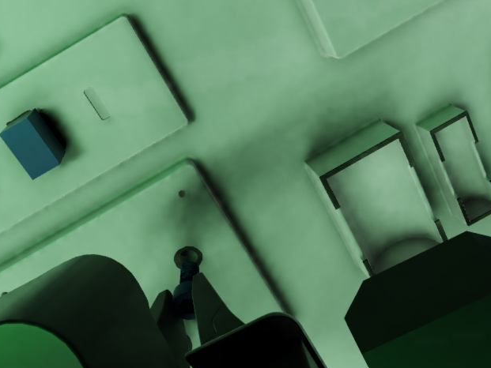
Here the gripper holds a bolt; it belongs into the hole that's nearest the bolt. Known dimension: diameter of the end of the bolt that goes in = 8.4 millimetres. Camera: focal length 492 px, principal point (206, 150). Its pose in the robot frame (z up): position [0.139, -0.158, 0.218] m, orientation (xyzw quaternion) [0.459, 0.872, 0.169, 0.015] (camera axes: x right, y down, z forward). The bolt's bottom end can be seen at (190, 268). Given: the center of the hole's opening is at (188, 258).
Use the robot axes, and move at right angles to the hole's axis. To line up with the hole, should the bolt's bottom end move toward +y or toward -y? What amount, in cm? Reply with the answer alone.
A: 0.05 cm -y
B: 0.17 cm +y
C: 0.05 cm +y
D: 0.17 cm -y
D

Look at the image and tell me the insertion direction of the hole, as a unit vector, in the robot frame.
[0.00, 0.00, -1.00]

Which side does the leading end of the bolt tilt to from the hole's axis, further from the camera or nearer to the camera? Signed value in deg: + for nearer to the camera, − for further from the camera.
-1

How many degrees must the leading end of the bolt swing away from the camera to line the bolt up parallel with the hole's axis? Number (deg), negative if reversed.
-1

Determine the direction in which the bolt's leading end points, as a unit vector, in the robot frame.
[-0.06, 0.10, -0.99]

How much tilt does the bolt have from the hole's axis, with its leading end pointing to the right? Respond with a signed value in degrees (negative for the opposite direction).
6

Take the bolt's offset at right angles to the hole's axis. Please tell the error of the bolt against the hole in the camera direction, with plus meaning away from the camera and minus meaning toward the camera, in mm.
+2.5 mm

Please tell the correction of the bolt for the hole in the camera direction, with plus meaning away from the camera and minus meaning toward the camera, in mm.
-2.5 mm

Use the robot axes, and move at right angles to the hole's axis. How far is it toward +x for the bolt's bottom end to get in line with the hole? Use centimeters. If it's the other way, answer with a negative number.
-0.19
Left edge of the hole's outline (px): (178, 260)
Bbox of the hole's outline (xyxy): [178, 250, 197, 267]
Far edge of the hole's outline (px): (189, 267)
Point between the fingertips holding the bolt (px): (185, 292)
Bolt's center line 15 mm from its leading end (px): (189, 287)
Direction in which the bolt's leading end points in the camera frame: [-0.02, -0.31, 0.95]
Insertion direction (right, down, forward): [-0.13, -0.31, 0.94]
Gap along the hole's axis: 0.44 cm
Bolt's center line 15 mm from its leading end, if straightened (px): (193, 287)
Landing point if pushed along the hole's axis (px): (189, 263)
